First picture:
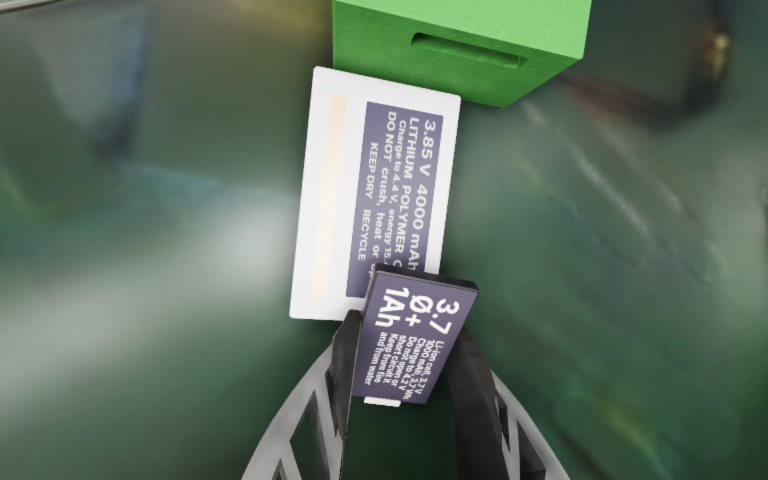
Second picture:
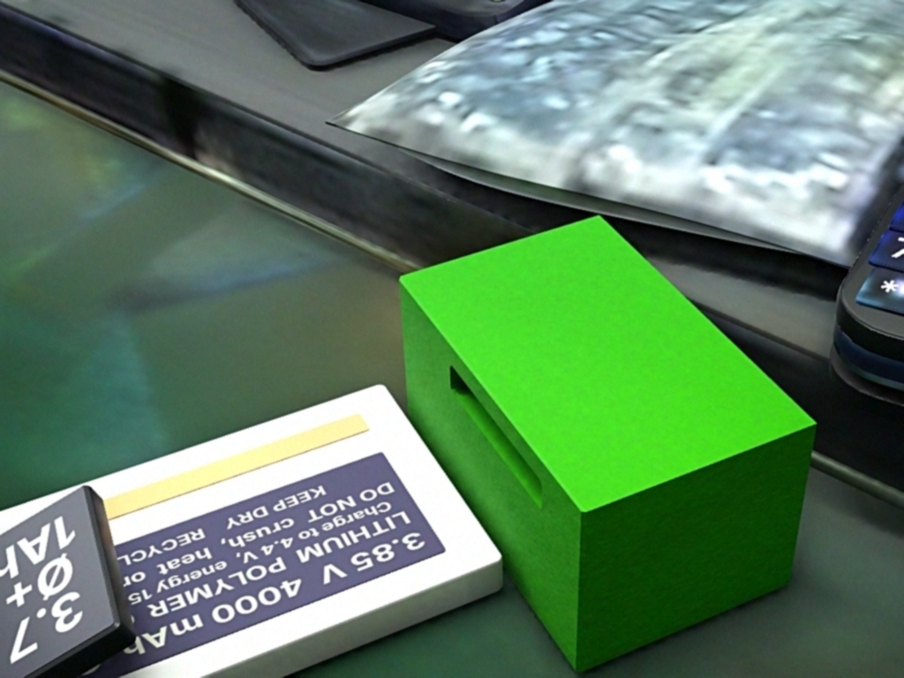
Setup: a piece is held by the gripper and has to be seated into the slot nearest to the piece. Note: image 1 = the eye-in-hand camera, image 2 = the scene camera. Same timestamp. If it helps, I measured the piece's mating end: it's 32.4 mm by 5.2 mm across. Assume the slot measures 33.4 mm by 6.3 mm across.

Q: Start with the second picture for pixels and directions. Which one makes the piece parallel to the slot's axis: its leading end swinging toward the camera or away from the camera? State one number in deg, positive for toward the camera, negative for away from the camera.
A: -19
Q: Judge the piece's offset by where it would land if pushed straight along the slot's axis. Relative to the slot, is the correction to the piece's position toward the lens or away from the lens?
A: Toward the lens
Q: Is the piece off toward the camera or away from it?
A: away
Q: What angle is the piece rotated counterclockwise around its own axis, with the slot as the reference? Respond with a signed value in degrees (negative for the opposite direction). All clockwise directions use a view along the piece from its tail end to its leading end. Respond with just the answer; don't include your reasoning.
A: +1
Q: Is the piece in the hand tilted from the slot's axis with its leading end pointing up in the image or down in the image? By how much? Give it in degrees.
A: Up, 11°
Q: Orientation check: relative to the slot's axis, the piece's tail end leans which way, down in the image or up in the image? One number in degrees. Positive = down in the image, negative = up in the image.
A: +11
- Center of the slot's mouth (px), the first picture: (469, 51)
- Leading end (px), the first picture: (428, 275)
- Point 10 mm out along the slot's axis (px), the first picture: (464, 88)
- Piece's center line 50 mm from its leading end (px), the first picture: (384, 390)
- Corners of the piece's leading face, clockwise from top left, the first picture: (375, 260), (476, 281), (482, 290), (375, 270)
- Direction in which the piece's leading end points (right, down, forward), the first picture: [0.26, -0.88, -0.40]
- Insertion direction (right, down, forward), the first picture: [0.12, -0.99, -0.06]
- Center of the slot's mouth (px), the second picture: (493, 433)
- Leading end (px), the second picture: (112, 557)
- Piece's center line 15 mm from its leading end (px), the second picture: (28, 607)
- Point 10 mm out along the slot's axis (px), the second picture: (439, 452)
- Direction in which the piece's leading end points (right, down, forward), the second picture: [0.86, -0.51, 0.00]
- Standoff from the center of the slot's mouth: 64 mm
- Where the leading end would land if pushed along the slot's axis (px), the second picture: (485, 425)
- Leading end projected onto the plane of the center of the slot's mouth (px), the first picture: (457, 50)
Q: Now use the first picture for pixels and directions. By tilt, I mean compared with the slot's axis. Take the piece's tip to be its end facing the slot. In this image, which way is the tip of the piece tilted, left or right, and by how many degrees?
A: Right, 12 degrees
